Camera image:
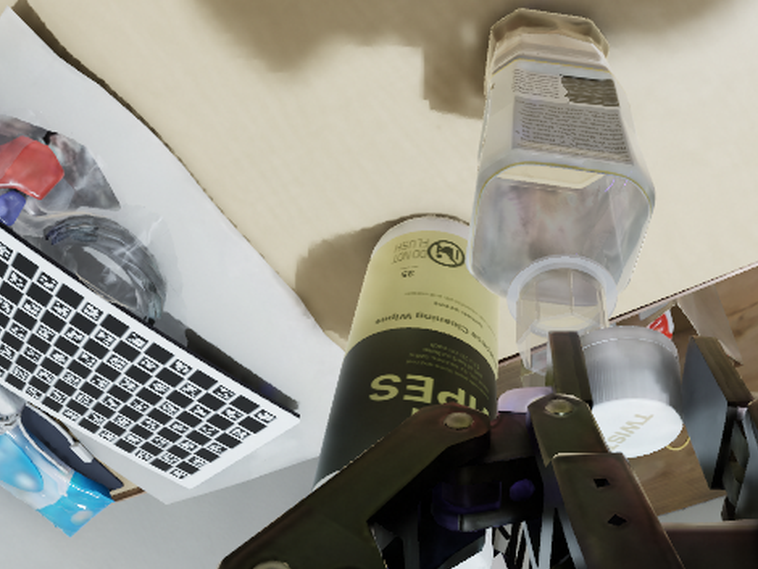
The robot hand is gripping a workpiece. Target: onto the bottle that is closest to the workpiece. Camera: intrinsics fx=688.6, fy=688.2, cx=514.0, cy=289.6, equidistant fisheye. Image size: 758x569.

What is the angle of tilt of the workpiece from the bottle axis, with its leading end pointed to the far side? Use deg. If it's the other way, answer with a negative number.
-7
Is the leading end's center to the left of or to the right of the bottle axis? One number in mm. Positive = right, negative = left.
14
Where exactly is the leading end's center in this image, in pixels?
(618, 362)
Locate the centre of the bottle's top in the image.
(565, 348)
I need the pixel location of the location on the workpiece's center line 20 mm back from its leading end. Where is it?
(625, 426)
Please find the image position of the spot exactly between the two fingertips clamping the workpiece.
(628, 370)
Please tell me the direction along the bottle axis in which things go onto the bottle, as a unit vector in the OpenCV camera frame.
[0.02, -0.64, 0.77]
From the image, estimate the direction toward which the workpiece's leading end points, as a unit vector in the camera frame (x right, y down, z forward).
[0.00, -0.73, 0.68]
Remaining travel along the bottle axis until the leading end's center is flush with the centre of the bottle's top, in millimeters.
6 mm
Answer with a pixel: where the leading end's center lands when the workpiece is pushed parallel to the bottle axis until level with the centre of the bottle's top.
(616, 347)
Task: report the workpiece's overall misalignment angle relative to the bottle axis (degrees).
7°
